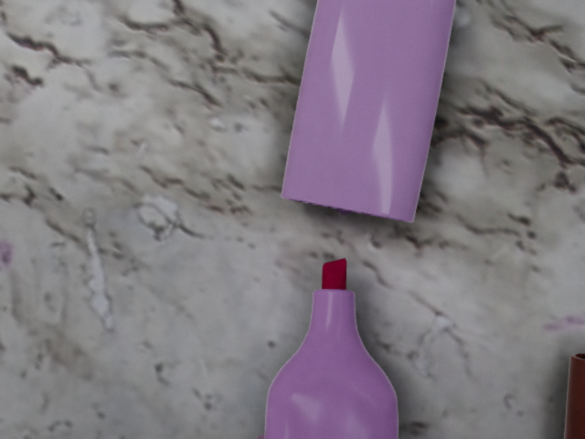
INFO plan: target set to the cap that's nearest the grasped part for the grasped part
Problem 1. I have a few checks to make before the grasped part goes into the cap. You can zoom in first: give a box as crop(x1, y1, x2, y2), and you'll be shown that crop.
crop(100, 89, 450, 439)
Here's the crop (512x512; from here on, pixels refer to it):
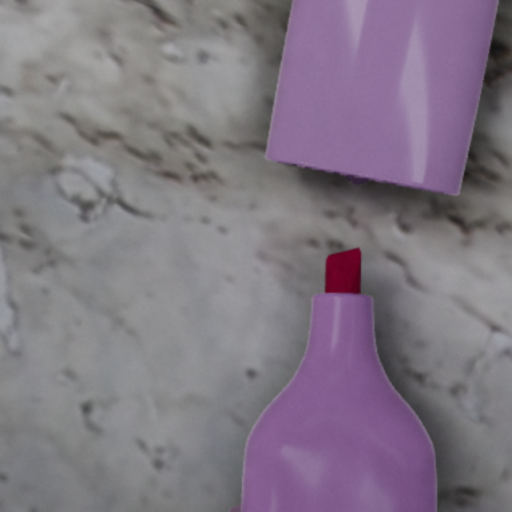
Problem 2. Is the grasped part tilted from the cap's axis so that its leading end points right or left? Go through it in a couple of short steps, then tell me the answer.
Leading end at x=343, y=247
20 mm back along its center line: x=340, y=419
If it were straight, that would be at x=312, y=410
The difference has a component of 28.4 px right
At about 8.56 px/mm, that's 28.4 / 8.56 = 3.3 mm
Its rear end leans asin(3.3 / 20) = 9° that way, so its leading end points left
Final answer: Left
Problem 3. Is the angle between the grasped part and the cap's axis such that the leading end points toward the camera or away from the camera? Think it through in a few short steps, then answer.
If it were straight, the grasped part would be seen about 94° from end-on
It's seen about 82° from end-on
Its rear end leans 94 - 82 = 12° toward the camera, so its leading end points away from the camera
Final answer: Away
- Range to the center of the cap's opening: 11.1 cm
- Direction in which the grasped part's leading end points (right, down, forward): [0.03, -0.98, 0.20]
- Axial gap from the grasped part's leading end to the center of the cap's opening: 8.6 mm
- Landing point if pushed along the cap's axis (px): x=357, y=176
